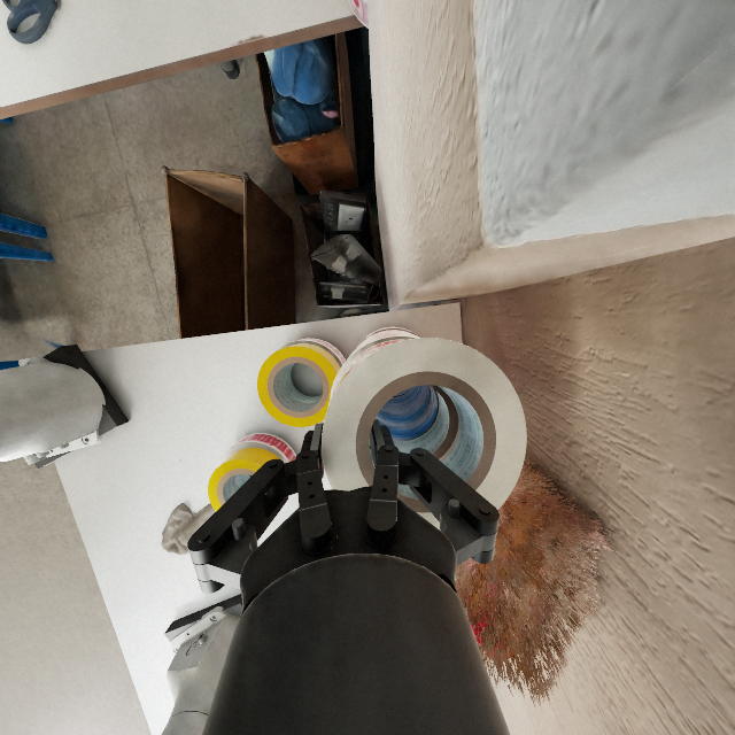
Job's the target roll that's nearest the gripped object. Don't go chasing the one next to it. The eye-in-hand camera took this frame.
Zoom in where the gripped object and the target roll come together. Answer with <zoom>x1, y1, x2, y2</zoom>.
<zoom>250, 250, 540, 540</zoom>
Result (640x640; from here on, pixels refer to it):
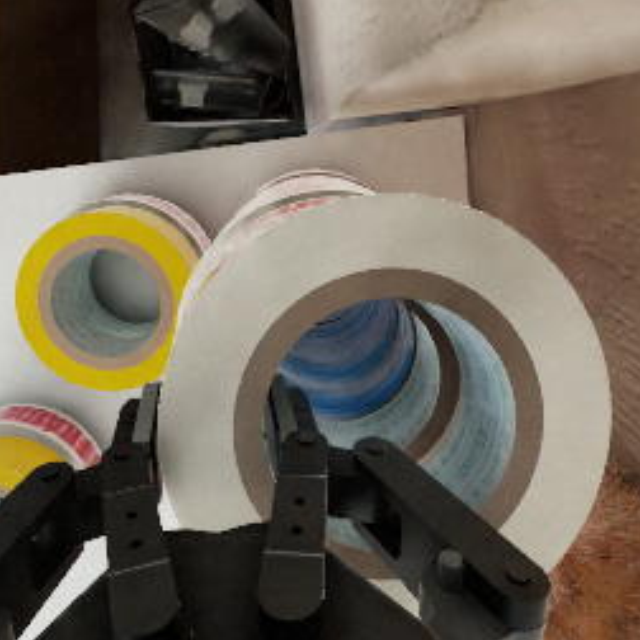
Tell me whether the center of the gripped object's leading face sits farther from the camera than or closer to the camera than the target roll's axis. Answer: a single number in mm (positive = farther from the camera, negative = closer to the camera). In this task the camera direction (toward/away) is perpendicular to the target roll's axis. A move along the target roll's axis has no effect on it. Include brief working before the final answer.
Leading end at (359, 390), target roll at (341, 378)
Gap along the axis ≈ 20.7 mm
Pushed straight on, it lands at (353, 369)
Its miss has a component of 6.0 px closer to the camera
Scale that way ≈ 2.36 px/mm
Offset = 6.0 / 2.36 = 2.5 mm
Answer: -2.5
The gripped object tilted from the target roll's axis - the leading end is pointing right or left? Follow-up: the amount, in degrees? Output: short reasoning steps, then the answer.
Leading end at (359, 390)
30 mm back along its center line: (381, 415)
If it were straight, that would be at (369, 427)
The difference has a component of 14.6 px right
At about 3.16 px/mm, that's 14.6 / 3.16 = 4.6 mm
Its tail end leans asin(4.6 / 30) = 9° that way, so its leading end points left
Answer: 9° left
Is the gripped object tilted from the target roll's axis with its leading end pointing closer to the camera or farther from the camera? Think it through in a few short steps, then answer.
Leading end at (359, 390)
30 mm back along its center line: (381, 415)
If it were straight, that would be at (369, 427)
The difference has a component of 8.7 px closer to the camera
At about 2.94 px/mm, that's 8.7 / 2.94 = 3.0 mm
Its tail end leans asin(3.0 / 30) = 6° that way, so its leading end points farther from the camera
Answer: farther
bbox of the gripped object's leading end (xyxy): [167, 199, 542, 575]
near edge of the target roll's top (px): (298, 211)
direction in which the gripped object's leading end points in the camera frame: [-0.07, -0.05, 1.00]
